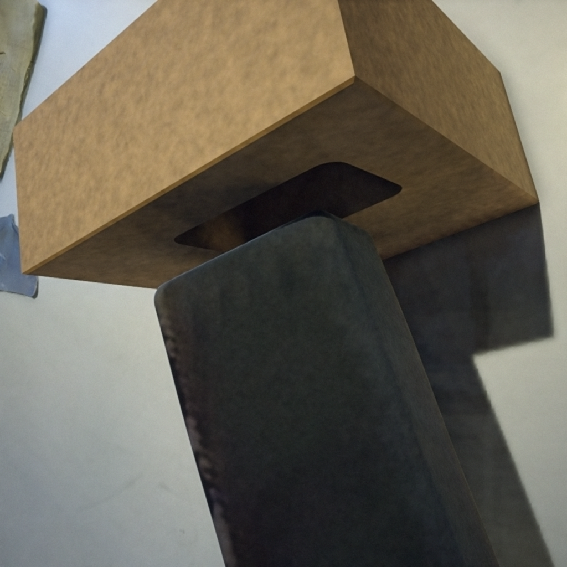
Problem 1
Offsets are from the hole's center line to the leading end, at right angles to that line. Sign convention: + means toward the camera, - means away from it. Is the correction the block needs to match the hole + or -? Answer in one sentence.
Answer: The correction is +.
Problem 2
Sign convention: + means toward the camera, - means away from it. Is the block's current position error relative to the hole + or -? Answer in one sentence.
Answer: The error is -.
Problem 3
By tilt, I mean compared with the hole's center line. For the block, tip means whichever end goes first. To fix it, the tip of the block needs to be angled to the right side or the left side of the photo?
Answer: It needs to be angled to the right side.
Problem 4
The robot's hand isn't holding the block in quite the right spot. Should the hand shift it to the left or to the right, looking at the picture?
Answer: It should shift it to the right.
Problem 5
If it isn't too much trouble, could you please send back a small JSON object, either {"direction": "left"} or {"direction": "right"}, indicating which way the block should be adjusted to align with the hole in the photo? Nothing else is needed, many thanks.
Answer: {"direction": "right"}
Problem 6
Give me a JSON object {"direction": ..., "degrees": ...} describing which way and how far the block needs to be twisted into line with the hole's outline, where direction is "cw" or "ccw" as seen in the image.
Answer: {"direction": "ccw", "degrees": 11}
